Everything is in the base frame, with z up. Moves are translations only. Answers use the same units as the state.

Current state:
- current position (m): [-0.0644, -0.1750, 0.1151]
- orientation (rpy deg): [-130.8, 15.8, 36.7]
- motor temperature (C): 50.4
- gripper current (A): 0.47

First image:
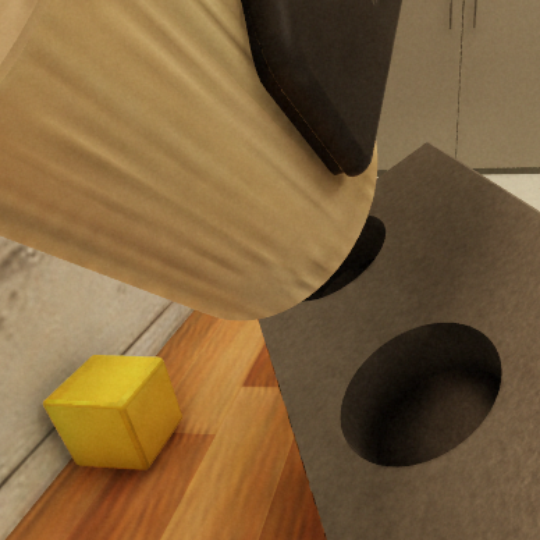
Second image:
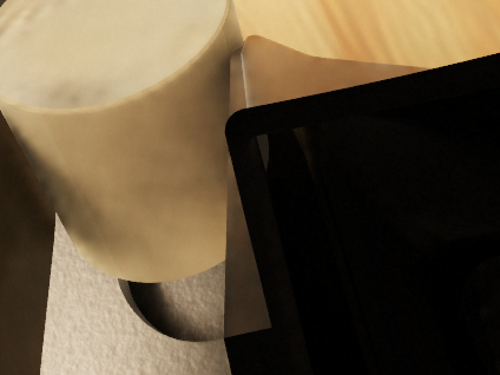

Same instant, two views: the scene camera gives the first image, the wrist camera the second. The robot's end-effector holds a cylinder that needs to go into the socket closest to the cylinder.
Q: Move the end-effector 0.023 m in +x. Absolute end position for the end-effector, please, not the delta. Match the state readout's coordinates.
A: [-0.0414, -0.1750, 0.1151]
